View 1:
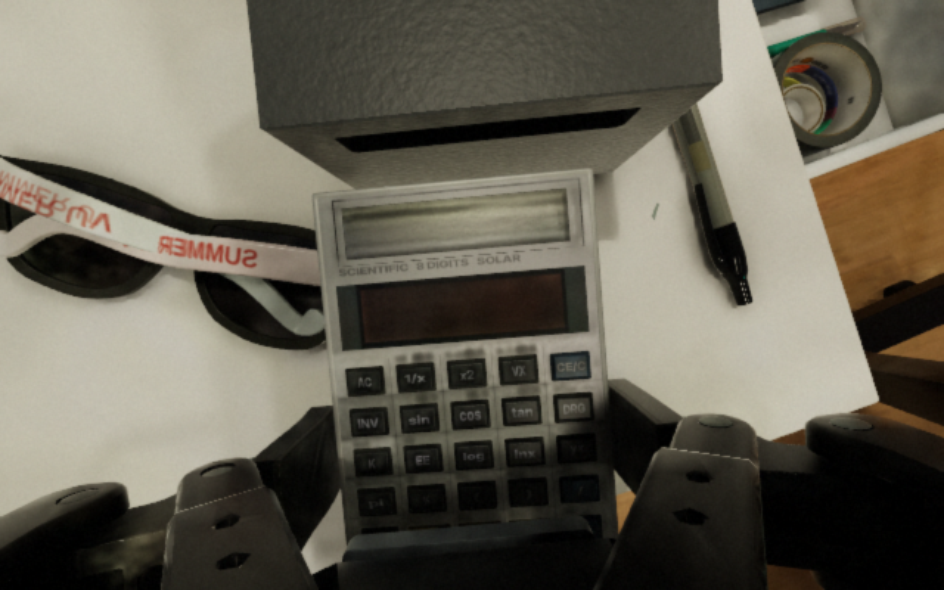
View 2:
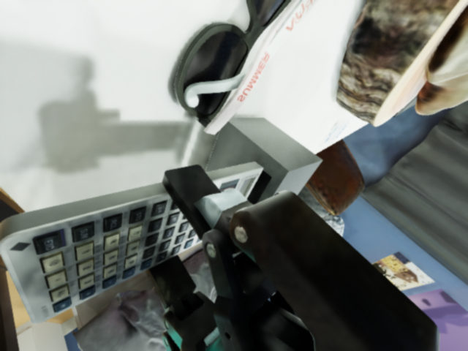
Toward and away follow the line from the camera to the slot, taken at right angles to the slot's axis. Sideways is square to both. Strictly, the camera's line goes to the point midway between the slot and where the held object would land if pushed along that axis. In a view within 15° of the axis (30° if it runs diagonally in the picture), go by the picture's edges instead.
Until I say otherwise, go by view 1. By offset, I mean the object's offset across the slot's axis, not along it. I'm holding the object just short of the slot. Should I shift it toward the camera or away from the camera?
I should shift it toward the camera.

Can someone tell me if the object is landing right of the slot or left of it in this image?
It's landing left of it.
